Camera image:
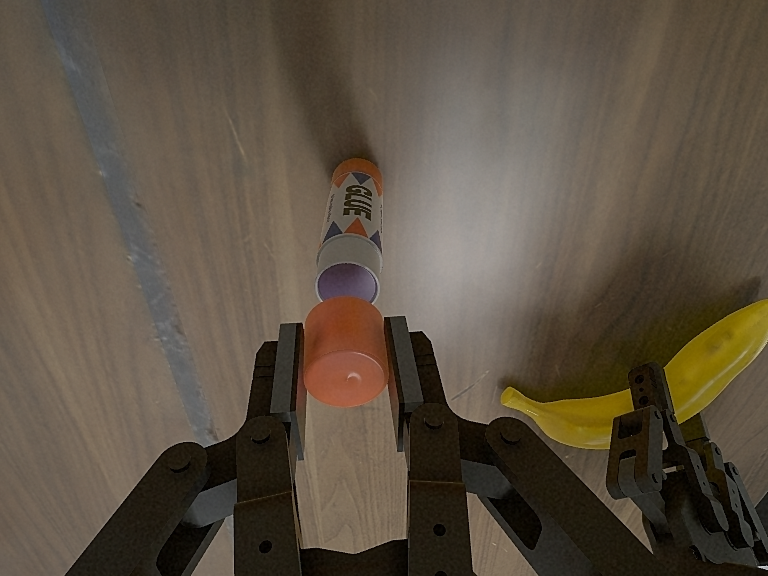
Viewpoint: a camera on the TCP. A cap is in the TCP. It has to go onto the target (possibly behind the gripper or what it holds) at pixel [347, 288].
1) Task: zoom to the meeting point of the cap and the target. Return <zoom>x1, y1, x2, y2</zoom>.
<zoom>270, 220, 470, 420</zoom>
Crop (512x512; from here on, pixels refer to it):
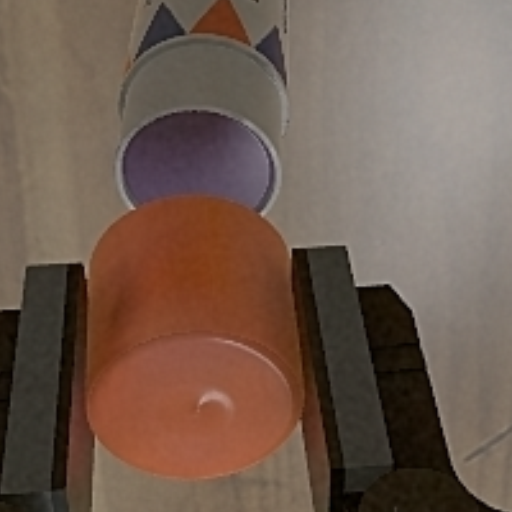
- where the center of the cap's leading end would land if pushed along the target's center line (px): (199, 178)
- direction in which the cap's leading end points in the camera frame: [-0.09, -0.59, 0.80]

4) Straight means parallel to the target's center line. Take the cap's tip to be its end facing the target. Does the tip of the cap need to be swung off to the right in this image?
Yes.

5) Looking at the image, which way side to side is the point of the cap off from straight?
Left
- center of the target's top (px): (197, 175)
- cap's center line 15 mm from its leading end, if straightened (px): (183, 352)
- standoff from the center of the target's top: 22 mm
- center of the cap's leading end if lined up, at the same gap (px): (188, 271)
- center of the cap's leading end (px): (190, 274)

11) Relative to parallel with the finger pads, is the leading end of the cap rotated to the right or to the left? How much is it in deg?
0°
